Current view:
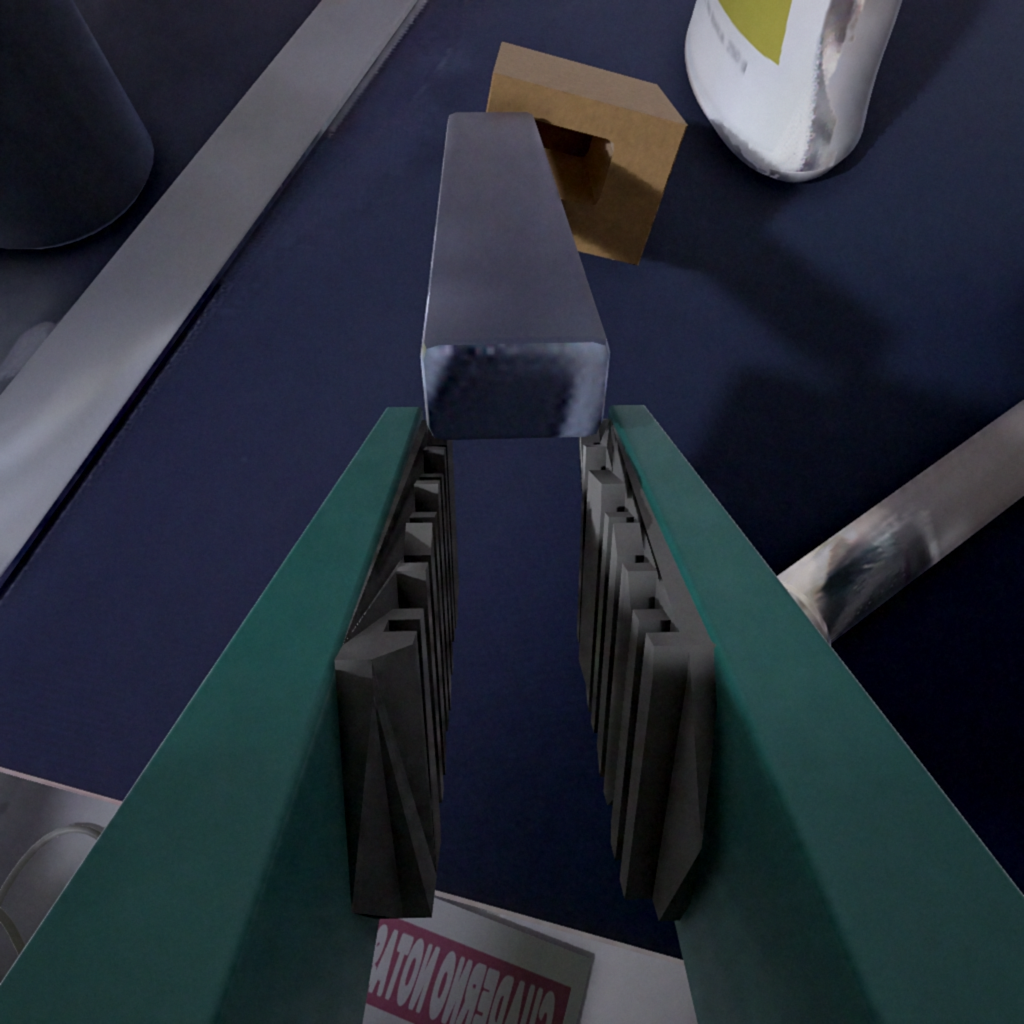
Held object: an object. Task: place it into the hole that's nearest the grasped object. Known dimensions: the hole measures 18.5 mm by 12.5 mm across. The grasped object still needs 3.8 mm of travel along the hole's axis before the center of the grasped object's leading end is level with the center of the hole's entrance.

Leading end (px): (491, 141)
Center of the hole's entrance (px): (561, 164)
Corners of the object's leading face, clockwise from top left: (447, 111), (534, 110), (533, 169), (450, 170)
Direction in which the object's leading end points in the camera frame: [-0.05, -0.65, 0.76]
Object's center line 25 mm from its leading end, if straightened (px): (483, 179)
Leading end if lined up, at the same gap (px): (562, 169)
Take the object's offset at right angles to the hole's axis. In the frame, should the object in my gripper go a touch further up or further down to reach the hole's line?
down
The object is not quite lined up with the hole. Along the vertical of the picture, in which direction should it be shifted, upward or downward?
Downward
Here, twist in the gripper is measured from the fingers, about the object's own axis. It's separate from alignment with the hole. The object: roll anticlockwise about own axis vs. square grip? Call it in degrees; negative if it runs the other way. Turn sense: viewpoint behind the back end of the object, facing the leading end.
0
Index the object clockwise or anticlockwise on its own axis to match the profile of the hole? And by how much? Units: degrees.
13 deg clockwise
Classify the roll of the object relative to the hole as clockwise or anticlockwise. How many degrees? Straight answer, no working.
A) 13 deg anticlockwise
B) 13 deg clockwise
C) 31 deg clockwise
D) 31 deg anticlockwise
A
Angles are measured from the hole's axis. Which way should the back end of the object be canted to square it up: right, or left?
It should be canted left.
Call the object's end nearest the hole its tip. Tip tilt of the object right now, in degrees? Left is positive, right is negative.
+4°
